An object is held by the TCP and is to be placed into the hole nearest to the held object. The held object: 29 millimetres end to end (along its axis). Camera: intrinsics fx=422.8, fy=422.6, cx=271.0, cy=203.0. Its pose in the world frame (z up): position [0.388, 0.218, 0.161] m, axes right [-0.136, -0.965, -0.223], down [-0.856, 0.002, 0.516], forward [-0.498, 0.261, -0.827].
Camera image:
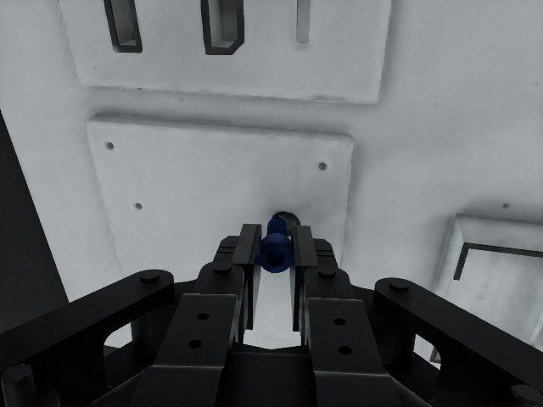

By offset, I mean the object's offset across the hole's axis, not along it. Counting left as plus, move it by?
-3.3 mm

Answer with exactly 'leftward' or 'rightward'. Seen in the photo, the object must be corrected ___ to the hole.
rightward

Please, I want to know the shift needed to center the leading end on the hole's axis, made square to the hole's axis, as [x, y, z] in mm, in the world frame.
[-0.5, -3.4, 0.0]

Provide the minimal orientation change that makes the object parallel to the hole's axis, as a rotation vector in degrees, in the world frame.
[-12, -9, 0]

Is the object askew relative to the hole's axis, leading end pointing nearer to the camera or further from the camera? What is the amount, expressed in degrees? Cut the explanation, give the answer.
Further, 12.9 deg

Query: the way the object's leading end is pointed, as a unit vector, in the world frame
[-0.15, 0.21, -0.97]

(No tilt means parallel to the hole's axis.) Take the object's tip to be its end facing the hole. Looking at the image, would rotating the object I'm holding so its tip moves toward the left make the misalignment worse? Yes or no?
Yes

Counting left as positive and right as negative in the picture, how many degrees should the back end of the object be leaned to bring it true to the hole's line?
7.5°

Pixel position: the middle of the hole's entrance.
(285, 224)

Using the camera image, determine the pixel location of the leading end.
(277, 225)

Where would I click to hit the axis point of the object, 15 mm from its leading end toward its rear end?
(276, 241)

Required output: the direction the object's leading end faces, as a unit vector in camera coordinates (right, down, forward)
[0.03, -0.37, 0.93]

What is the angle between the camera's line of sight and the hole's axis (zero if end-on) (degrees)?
36.1 deg

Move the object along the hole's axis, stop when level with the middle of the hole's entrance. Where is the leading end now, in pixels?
(278, 223)

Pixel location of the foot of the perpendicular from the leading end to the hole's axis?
(285, 226)

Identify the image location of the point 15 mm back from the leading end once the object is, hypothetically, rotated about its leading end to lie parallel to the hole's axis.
(269, 246)
